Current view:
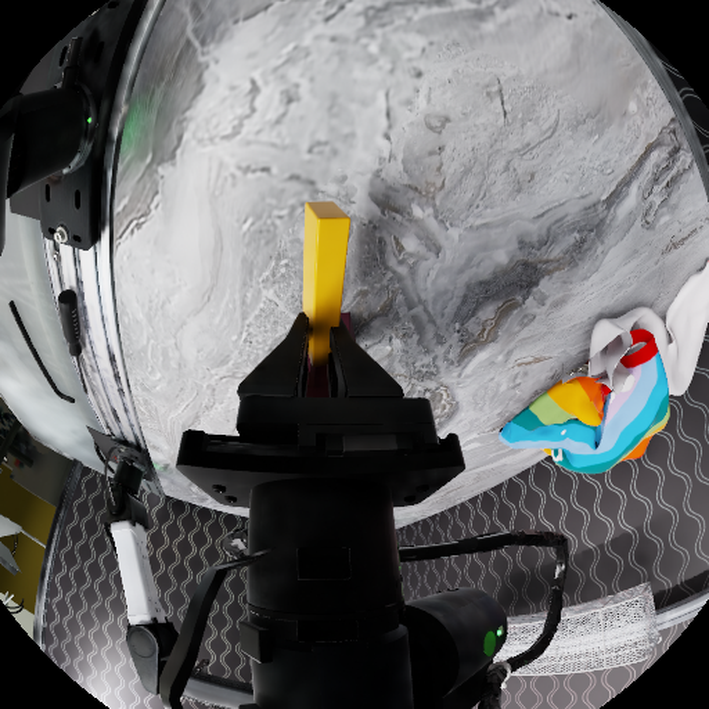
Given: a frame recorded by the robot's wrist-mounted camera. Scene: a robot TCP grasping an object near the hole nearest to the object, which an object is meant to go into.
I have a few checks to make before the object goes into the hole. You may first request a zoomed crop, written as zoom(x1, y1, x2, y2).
zoom(130, 180, 420, 470)
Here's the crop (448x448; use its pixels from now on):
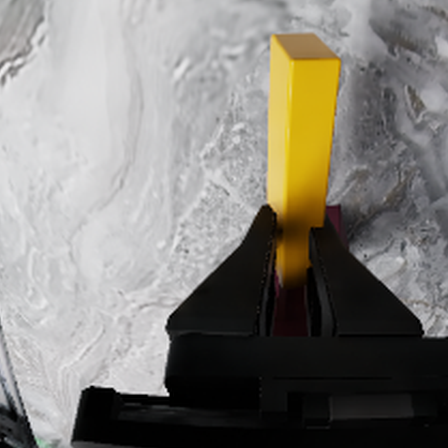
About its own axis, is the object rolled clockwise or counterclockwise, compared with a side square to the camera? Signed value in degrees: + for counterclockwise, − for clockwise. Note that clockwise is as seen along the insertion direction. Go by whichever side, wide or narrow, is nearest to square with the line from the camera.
16
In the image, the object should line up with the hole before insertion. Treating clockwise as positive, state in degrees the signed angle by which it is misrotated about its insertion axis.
-18°
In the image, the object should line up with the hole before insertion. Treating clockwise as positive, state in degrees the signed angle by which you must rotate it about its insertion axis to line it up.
+18°
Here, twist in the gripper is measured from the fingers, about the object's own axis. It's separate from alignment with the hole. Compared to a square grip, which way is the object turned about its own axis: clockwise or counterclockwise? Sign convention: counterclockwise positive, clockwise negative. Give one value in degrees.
15
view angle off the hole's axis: 45 degrees
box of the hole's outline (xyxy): [274, 260, 323, 322]
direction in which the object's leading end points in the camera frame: [-0.11, 0.71, 0.70]
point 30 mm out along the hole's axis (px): (281, 237)
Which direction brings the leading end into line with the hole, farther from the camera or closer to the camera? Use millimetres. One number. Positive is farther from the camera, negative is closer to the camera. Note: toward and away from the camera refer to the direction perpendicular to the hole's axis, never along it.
-0.5
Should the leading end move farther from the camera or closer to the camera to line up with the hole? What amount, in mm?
0.5 mm closer
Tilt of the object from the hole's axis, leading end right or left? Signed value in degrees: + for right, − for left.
-15
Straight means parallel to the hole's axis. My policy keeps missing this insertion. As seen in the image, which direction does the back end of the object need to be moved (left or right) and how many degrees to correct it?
Left, 15 degrees
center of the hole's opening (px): (299, 290)
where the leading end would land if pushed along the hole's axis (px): (300, 289)
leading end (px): (291, 263)
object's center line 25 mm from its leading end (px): (293, 214)
